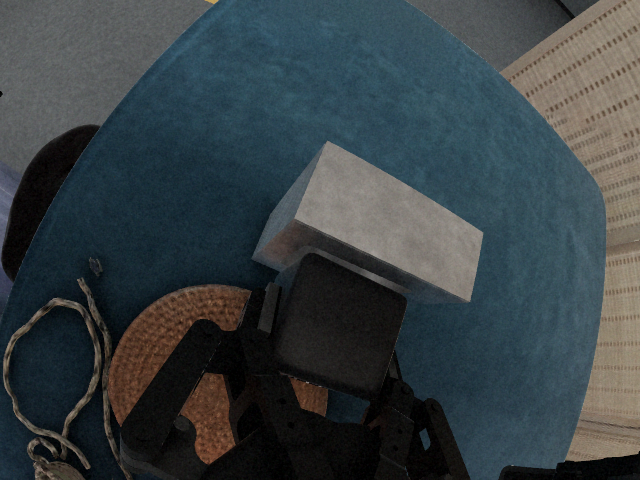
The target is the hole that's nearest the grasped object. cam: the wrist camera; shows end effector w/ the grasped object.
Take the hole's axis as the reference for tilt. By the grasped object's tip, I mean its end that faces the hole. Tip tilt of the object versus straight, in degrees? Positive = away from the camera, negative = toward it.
+3.9°
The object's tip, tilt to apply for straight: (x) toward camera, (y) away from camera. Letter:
x
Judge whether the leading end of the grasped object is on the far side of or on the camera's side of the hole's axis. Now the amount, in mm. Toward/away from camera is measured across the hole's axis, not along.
Unclear from this view: somewhere between 4 mm to the camera's side and 7 mm to the far side. A closer look or another angle would help.
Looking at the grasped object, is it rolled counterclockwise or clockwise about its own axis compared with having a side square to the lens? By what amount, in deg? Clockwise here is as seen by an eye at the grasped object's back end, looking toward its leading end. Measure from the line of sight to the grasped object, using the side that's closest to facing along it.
Clockwise, 19.9 degrees
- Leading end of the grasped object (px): [336, 280]
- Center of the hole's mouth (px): [337, 275]
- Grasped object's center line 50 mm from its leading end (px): [307, 367]
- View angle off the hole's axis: 78.0 degrees
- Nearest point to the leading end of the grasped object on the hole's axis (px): [335, 280]
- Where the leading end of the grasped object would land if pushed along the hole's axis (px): [338, 275]
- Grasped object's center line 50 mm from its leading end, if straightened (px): [305, 366]
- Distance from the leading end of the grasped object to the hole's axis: 1 mm
